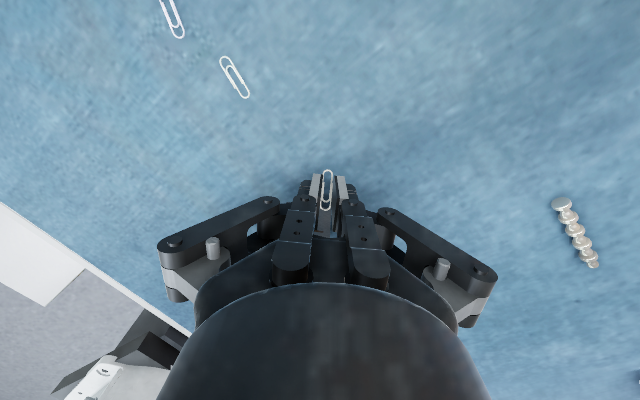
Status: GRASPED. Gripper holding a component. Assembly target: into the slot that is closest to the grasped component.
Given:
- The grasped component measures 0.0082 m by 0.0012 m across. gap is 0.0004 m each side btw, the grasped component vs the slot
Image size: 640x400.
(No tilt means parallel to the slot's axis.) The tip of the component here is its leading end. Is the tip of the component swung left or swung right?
It's swung right.

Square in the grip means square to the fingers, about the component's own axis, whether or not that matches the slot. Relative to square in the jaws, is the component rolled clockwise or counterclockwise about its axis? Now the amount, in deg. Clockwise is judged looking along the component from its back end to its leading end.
Hard to tell from this view: somewhere between 8 deg clockwise and 27 deg counterclockwise. A closer look or another angle would help.

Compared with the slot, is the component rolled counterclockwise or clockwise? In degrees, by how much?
Hard to tell from this view: probably between 31 deg clockwise and 4 deg counterclockwise. A closer look or another angle would help.

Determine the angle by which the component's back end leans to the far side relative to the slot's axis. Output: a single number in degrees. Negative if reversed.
19

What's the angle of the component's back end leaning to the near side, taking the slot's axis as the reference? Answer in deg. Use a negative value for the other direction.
-19
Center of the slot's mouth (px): (317, 231)
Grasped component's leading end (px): (324, 210)
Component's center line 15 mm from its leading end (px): (327, 189)
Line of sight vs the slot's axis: 54 deg
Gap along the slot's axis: 0.0182 m
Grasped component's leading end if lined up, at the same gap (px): (320, 210)
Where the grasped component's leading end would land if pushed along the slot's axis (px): (321, 231)
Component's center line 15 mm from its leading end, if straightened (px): (328, 191)
